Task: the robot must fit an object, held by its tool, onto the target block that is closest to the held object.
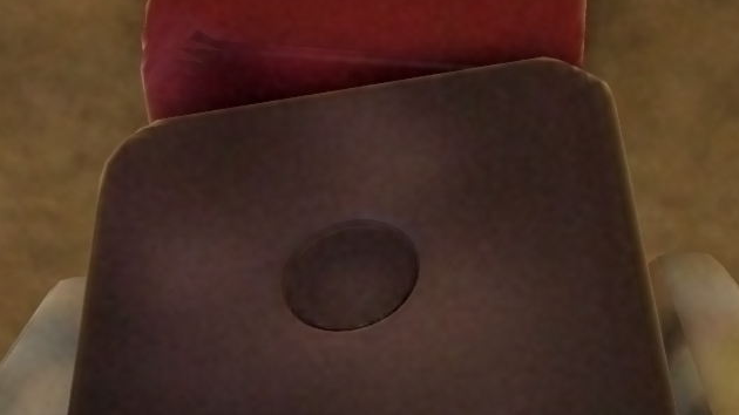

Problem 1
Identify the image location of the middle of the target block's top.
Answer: (357, 207)
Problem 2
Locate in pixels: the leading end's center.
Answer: (393, 237)
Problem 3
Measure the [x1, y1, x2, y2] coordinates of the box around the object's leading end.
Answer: [103, 33, 639, 402]
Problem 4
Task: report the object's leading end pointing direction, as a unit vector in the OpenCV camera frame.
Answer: [-0.05, -0.65, 0.76]
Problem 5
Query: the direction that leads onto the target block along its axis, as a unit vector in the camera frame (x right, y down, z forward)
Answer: [0.11, -0.65, 0.76]
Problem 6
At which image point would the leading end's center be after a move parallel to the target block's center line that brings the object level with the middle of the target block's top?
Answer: (398, 207)
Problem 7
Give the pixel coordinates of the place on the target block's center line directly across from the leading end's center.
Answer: (351, 236)
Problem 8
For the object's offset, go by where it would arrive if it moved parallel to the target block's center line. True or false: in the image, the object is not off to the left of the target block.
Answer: True
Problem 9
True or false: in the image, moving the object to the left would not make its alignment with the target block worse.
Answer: True
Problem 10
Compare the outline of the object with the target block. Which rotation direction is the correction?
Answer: Clockwise
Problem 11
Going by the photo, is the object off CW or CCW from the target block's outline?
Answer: It's off 10° CCW.
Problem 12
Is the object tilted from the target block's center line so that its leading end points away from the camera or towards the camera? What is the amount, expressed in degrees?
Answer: 1° away
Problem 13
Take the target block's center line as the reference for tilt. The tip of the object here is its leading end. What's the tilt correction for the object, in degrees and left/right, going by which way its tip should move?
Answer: 9° right
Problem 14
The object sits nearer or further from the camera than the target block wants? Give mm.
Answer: Nearer, 0.7 mm.
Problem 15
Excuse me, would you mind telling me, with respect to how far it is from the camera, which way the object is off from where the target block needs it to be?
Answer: Too near the camera
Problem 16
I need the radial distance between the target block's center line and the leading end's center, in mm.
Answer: 3.2
